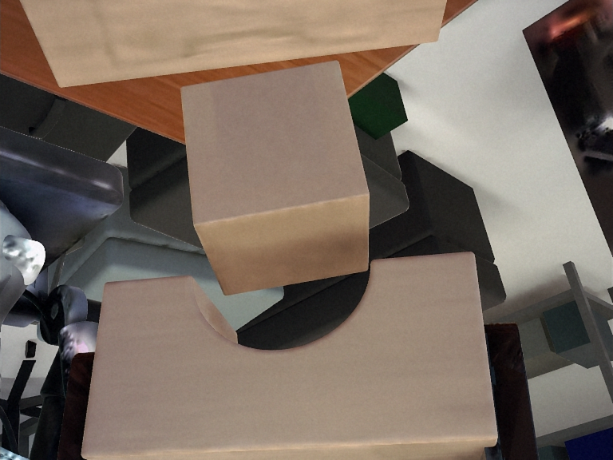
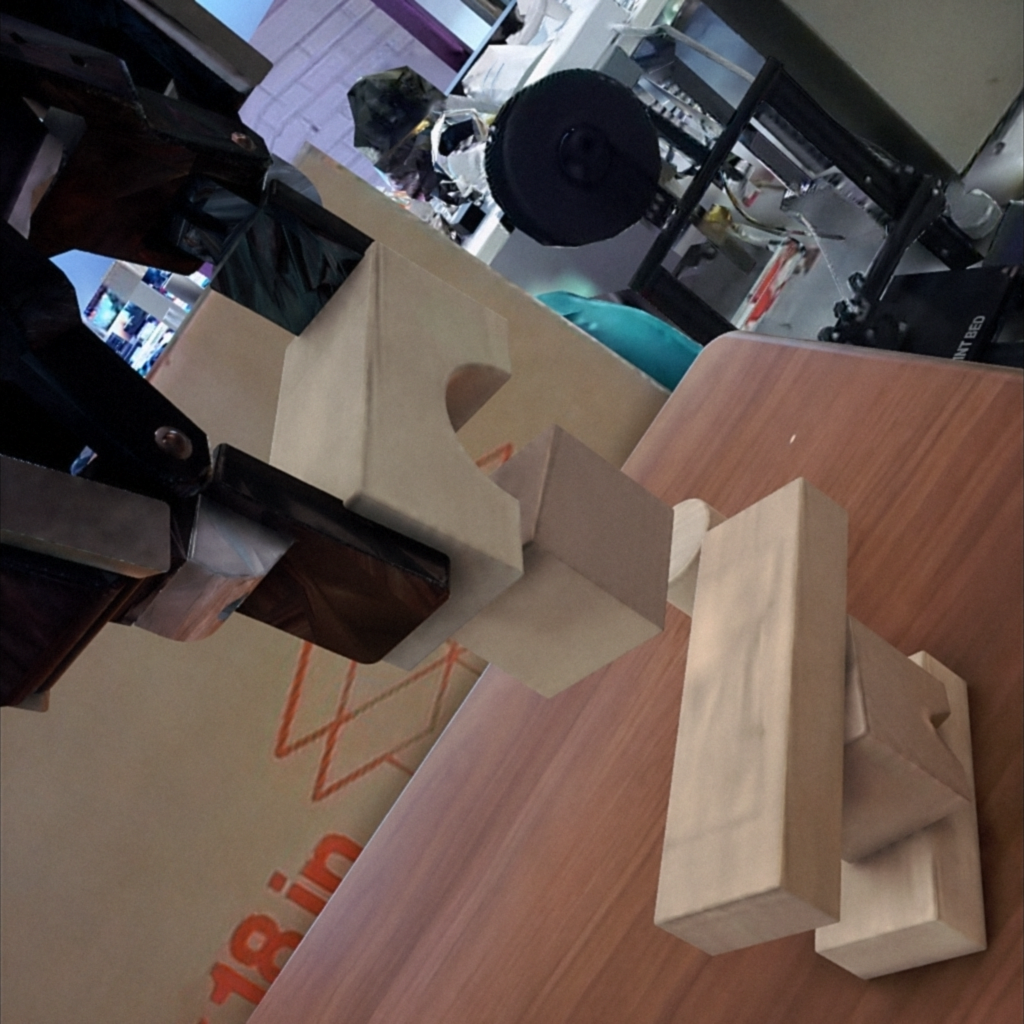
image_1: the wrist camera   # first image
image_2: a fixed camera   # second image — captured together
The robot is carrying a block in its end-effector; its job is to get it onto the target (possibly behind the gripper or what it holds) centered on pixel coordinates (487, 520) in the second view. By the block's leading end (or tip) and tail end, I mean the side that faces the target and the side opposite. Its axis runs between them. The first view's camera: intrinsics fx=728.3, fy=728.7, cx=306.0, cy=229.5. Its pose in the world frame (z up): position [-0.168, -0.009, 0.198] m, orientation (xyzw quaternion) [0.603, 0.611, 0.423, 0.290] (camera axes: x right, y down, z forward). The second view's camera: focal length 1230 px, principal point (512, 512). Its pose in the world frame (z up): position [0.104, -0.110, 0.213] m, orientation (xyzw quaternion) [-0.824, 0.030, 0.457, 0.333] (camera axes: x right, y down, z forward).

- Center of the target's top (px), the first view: (290, 251)
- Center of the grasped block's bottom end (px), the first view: (298, 299)
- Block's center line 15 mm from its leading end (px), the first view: (298, 382)
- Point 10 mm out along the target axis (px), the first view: (298, 303)
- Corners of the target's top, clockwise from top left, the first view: (190, 225), (371, 194), (370, 273), (223, 298)
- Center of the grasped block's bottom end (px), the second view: (462, 486)
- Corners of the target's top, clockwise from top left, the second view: (451, 503), (554, 417), (530, 540), (419, 623)
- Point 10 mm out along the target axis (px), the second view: (440, 489)
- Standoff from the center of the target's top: 0.0079 m
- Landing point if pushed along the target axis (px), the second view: (499, 510)
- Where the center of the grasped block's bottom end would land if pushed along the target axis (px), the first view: (291, 260)
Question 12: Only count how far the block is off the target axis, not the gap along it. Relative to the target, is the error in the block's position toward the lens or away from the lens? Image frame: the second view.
Toward the lens
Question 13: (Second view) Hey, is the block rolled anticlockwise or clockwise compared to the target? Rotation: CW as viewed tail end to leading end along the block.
Anticlockwise
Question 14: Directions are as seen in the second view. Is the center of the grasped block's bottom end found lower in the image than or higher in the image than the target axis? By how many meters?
Higher, 0.0025 m
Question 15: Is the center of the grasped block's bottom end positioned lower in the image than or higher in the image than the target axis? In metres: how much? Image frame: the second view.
Higher, 0.0025 m
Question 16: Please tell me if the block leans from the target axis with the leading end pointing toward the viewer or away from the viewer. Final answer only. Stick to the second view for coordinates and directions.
Away
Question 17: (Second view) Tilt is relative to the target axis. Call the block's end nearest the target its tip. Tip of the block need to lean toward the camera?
Yes
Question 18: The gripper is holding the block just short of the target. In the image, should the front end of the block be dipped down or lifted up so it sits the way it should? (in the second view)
down
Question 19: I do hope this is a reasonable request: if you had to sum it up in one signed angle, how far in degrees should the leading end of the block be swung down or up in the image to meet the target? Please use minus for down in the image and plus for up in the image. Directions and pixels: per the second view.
-6°
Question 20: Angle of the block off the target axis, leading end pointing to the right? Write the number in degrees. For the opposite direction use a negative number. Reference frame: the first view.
9
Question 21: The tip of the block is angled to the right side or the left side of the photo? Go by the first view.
It is angled to the right side.
